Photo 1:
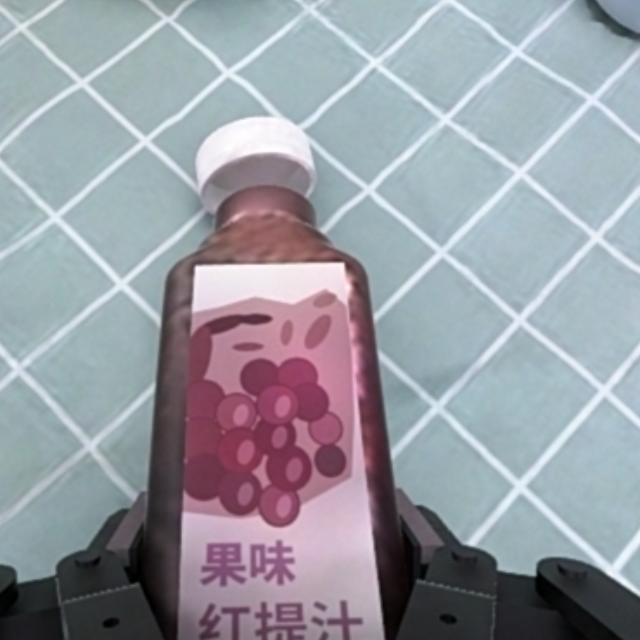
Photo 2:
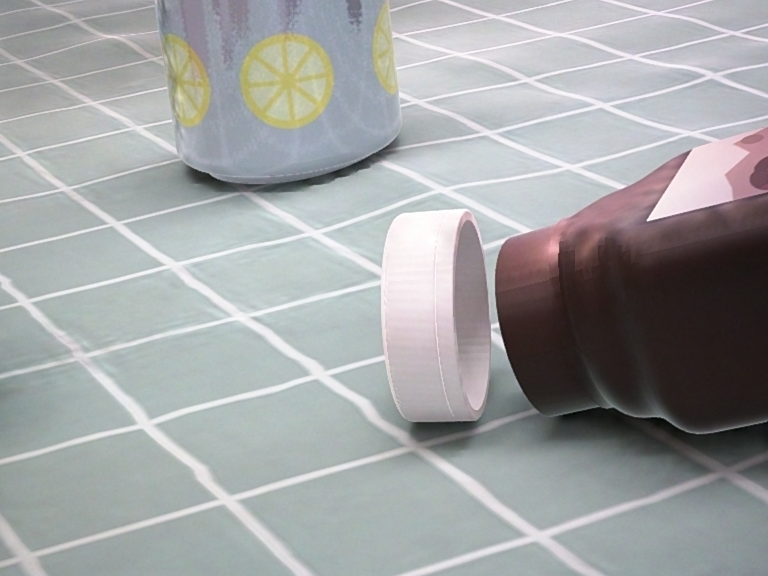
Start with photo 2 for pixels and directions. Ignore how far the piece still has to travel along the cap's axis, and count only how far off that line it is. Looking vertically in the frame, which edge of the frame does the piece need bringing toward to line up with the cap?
The top edge
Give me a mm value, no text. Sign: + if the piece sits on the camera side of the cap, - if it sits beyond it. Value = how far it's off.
-2
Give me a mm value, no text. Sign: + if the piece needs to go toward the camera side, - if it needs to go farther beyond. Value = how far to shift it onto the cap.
2
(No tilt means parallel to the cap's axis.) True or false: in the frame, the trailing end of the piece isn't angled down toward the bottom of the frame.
True
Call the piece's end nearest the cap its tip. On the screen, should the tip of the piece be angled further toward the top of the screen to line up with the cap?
Yes
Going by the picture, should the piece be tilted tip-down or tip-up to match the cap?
tip-up
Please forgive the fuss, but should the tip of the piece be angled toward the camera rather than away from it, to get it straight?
Yes
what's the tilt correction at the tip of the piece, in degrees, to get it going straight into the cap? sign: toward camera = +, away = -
+12.6°
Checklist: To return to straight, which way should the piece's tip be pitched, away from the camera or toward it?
The tip should be pitched 12.6° toward the camera.
